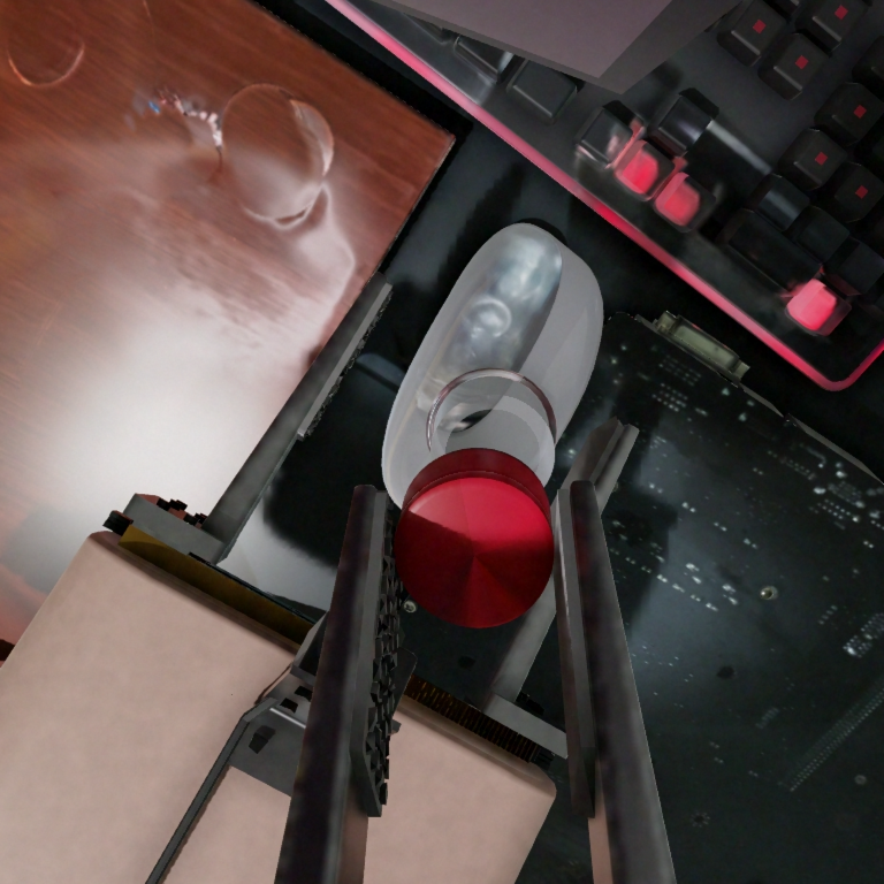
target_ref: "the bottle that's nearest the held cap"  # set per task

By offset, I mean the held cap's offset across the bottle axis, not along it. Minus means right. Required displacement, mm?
-3.4 mm
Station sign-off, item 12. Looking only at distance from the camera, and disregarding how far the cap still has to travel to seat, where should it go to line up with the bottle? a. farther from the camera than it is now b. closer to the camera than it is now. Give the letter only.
b
